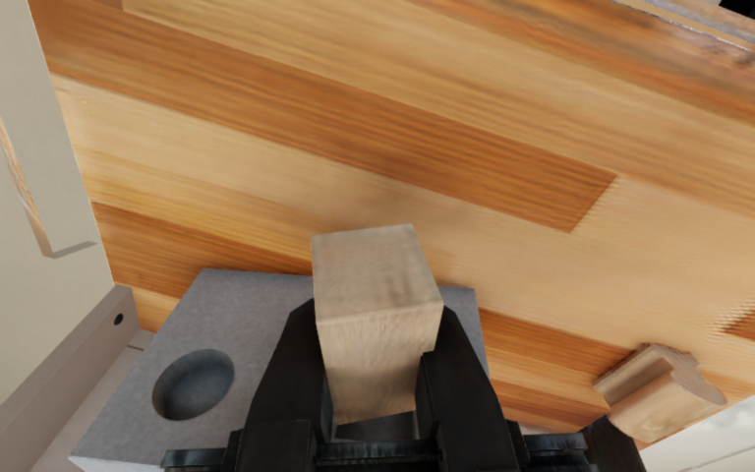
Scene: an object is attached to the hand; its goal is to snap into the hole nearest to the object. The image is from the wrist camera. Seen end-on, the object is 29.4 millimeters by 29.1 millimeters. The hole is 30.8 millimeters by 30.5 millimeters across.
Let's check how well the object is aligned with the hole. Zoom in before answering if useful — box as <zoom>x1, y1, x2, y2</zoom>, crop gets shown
<zoom>160, 102, 530, 472</zoom>
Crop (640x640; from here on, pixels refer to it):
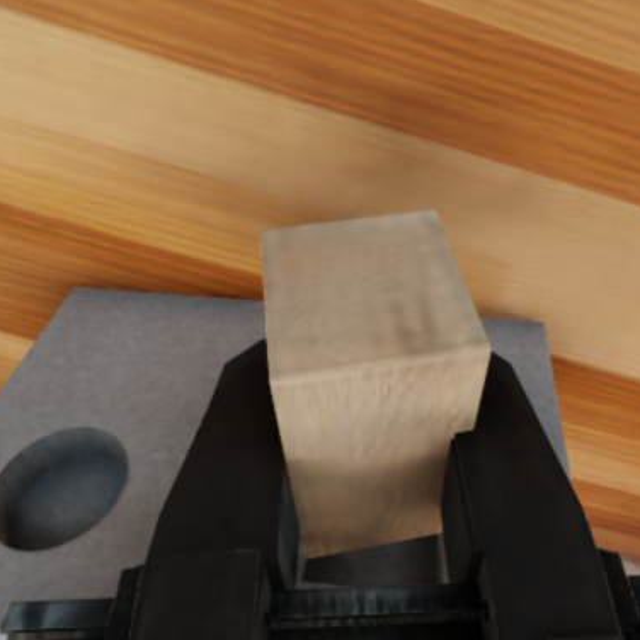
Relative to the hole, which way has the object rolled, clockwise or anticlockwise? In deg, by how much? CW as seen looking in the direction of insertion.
Anticlockwise, 16°
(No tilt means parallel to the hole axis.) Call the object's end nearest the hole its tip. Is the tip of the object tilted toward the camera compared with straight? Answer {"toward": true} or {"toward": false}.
{"toward": false}
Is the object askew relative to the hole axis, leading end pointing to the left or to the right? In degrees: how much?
0°
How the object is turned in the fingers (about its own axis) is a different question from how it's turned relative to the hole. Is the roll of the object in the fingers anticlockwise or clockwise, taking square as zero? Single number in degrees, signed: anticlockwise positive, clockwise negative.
8
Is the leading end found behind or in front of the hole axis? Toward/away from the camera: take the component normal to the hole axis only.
Behind
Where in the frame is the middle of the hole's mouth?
x=374, y=514
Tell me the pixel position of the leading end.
x=366, y=475
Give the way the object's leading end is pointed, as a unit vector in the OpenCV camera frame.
[-0.01, 0.73, 0.68]
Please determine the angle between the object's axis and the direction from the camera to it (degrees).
25°
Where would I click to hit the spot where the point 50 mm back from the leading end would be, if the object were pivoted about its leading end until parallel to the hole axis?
x=367, y=308
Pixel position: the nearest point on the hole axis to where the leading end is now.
x=374, y=484
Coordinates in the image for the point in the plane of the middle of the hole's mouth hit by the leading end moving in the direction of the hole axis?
x=366, y=505
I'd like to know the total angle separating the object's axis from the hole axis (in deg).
5°
